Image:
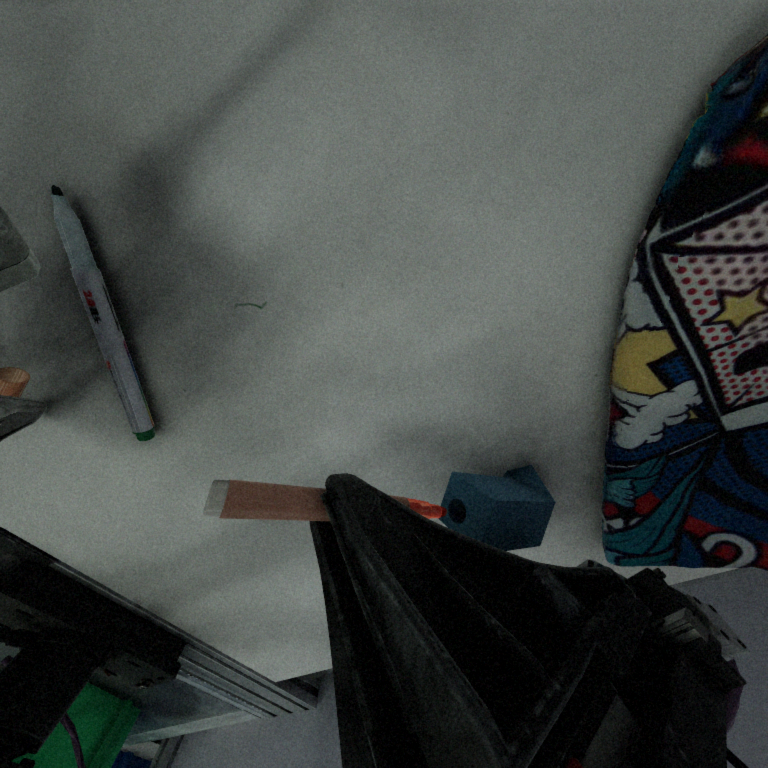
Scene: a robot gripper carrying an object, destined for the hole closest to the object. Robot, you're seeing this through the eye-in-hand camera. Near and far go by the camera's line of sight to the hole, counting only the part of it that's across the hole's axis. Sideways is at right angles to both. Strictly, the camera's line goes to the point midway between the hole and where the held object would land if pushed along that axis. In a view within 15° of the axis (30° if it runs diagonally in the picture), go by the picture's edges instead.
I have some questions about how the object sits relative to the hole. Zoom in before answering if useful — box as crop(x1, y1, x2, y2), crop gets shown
crop(390, 470, 490, 570)
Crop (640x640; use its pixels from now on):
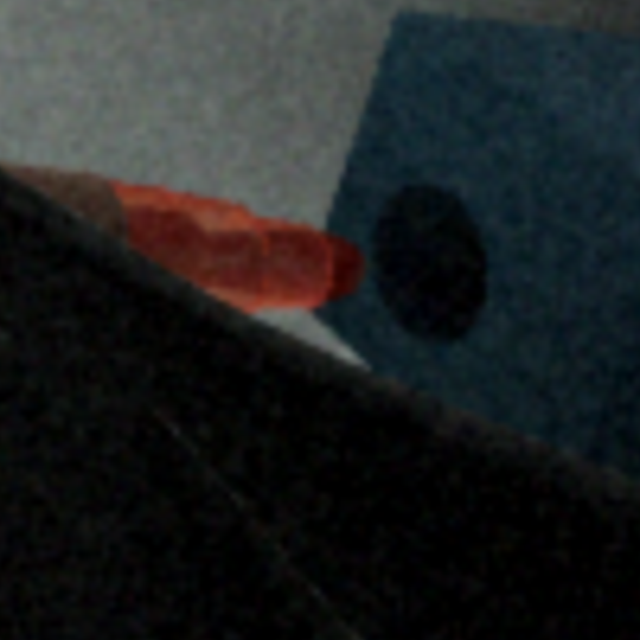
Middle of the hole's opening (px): [428, 262]
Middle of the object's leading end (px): [362, 267]
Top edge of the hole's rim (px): [419, 183]
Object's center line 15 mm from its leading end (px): [213, 257]
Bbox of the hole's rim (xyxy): [372, 183, 488, 344]
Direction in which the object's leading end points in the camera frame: [0.85, 0.26, 0.46]
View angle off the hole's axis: 40.4°
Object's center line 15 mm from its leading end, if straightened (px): [223, 268]
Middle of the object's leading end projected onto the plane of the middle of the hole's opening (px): [429, 266]

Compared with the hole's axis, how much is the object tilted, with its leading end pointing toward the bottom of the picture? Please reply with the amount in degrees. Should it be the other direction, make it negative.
+2.7
